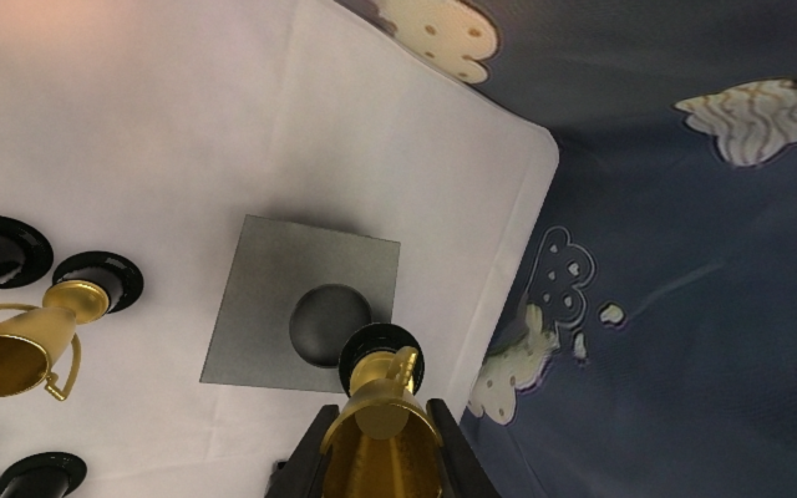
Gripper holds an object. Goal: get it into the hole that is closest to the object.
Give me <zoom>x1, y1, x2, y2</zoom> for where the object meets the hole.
<zoom>220, 128, 590, 498</zoom>
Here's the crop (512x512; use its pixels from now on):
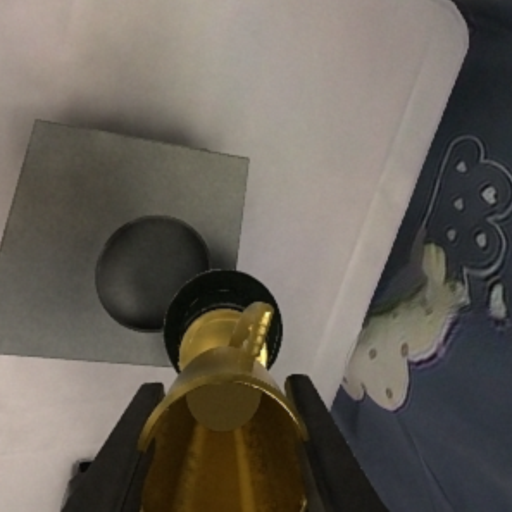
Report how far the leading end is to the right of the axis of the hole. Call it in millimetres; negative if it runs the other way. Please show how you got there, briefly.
Leading end at (223,329), hole at (155,271)
Gap along the axis ≈ 22.7 mm
Pushed straight in, it lands at (214,322)
Its miss has a component of 60.8 px to the right
Scale that way ≈ 2.2 px/mm
Offset = 60.8 / 2.2 = 27.6 mm
Answer: +27.6
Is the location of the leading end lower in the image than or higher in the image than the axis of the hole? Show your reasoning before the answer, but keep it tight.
Leading end at (223,329), hole at (155,271)
Gap along the axis ≈ 22.7 mm
Pushed straight in, it lands at (214,322)
Its miss has a component of 51.8 px toward the bottom of the picture
Scale that way ≈ 2.29 px/mm
Offset = 51.8 / 2.29 = 22.6 mm
Answer: Lower
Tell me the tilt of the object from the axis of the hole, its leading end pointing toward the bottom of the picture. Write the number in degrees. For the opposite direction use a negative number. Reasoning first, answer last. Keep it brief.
Leading end at (223,329)
50 mm back along its center line: (223,375)
If it were straight, that would be at (254,353)
The difference has a component of 20.4 px toward the bottom of the picture
At about 3.8 px/mm, that's 20.4 / 3.8 = 5.4 mm
Its tail end leans asin(5.4 / 50) = 6° that way, so its leading end points toward the top of the picture
Answer: -6
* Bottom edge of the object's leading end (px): (222,393)
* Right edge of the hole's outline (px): (212,271)
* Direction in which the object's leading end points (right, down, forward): [-0.06, 0.14, 0.99]
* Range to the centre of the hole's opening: 19.6 cm
